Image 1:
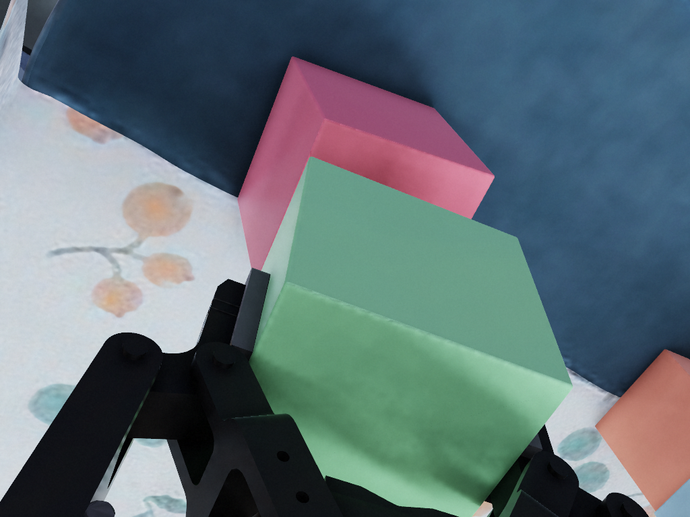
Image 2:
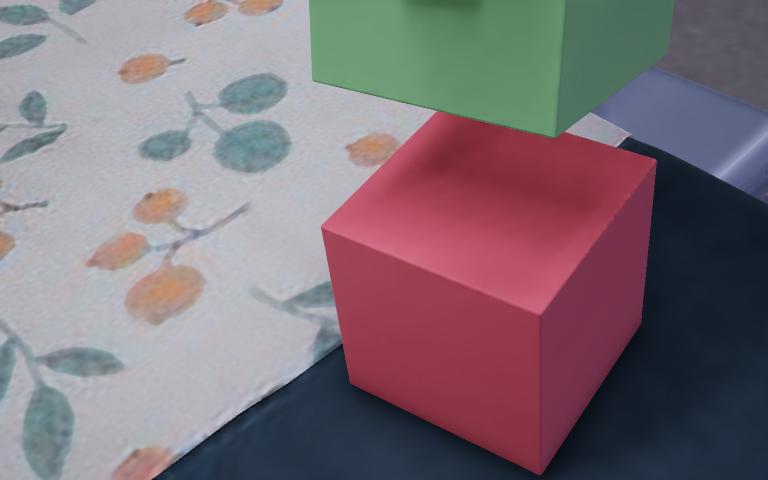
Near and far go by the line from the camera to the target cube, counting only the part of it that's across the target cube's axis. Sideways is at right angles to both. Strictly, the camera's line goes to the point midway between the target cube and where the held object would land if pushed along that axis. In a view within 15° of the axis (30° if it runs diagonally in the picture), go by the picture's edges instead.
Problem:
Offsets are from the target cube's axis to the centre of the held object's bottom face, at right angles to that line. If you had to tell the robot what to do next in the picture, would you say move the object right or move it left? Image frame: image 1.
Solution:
I'd say move it right.
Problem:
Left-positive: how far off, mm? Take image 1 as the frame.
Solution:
9.3 mm
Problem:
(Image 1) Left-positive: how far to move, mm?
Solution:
-9.3 mm
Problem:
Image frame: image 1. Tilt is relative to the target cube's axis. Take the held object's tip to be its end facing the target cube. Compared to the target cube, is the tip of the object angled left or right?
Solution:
Right.
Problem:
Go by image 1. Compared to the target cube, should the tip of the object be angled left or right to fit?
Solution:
Left.
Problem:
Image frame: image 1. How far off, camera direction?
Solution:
4.8 mm too close to the camera.
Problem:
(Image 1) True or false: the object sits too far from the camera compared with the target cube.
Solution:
False
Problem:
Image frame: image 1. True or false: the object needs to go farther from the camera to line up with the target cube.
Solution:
True
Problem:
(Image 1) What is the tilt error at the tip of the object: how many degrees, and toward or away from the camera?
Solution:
8° away from the camera
